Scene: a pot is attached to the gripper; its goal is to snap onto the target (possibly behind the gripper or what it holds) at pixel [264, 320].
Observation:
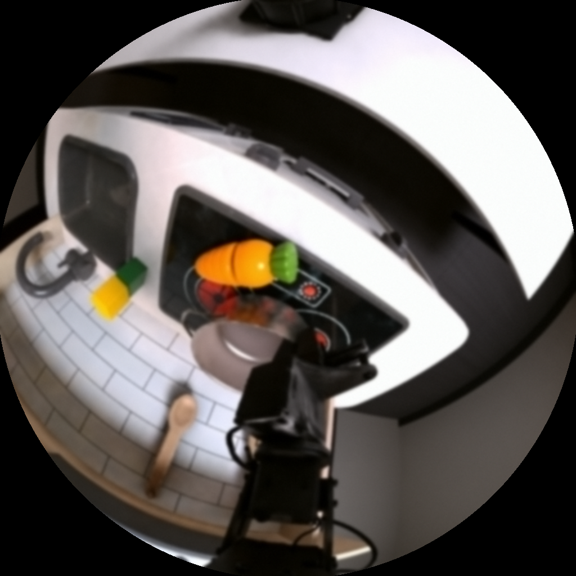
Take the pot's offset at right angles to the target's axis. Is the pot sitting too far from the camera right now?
Yes

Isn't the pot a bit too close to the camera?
No

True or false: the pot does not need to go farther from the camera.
True

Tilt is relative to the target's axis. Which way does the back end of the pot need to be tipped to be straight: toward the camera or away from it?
The back end needs to be tipped away from the camera.

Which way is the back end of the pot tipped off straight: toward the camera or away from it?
The back end is tipped toward the camera.

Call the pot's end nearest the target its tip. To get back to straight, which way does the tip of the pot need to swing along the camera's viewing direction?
Toward the camera
